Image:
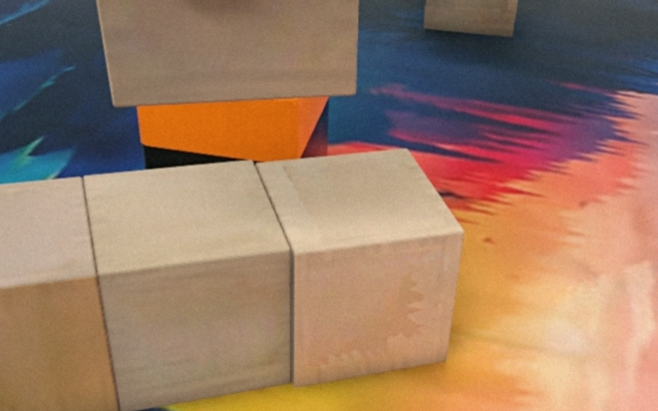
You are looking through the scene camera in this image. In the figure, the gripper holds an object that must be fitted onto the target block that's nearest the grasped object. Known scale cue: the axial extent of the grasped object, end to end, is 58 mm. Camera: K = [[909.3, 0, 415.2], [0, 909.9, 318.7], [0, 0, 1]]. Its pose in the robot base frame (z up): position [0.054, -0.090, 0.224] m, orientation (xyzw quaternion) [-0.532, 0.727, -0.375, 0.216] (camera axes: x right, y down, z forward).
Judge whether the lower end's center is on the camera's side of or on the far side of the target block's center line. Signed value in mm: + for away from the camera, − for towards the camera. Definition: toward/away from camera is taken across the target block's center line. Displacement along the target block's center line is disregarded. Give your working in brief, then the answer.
Lower end at (227, 51), target block at (182, 210)
Gap along the axis ≈ 64.9 mm
Pushed straight on, it lands at (236, 251)
Its miss has a component of 43.3 px towards the camera
Scale that way ≈ 1.74 px/mm
Offset = 43.3 / 1.74 = 24.9 mm
Answer: -24.9

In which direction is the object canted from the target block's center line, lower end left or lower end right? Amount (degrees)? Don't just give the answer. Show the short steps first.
Lower end at (227, 51)
10 mm back along its center line: (225, 15)
If it were straight, that would be at (225, 14)
The difference has a component of 0.9 px left
At about 3.92 px/mm, that's 0.9 / 3.92 = 0.2 mm
Its tail end leans asin(0.2 / 10) = 1° that way, so its lower end points right
Answer: Right, 1°

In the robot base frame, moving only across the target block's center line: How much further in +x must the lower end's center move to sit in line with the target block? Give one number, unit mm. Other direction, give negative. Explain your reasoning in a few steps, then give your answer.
Move right ≈ -16.0 mm, along [-0.14, -0.99, 0.00]
Move away from the camera ≈ 24.9 mm, along [0.99, -0.14, 0.00]
x: -16.0 × -0.14 + 24.9 × 0.99 = 26.9 mm
Answer: +26.9

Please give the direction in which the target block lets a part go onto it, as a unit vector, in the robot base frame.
[0.00, 0.00, -1.00]

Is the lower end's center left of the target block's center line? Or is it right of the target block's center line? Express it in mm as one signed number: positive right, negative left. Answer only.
+16.0

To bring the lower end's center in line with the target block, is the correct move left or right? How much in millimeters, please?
Left, 16.0 mm

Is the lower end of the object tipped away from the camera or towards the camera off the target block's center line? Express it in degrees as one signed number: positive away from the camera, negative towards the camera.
+1

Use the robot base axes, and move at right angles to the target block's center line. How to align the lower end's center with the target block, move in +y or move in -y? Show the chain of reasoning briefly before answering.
Move right ≈ -16.0 mm, along [-0.14, -0.99, 0.00]
Move away from the camera ≈ 24.9 mm, along [0.99, -0.14, 0.00]
y: -16.0 × -0.99 + 24.9 × -0.14 = 12.4 mm
Answer: +y

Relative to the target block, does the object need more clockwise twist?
No.

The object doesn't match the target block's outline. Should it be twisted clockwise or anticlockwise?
anticlockwise

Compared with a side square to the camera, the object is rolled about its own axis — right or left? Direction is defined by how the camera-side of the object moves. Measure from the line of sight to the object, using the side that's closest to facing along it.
Right
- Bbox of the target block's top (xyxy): [81, 158, 292, 274]
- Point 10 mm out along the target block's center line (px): (180, 184)
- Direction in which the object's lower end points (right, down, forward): [-0.07, 0.76, 0.64]
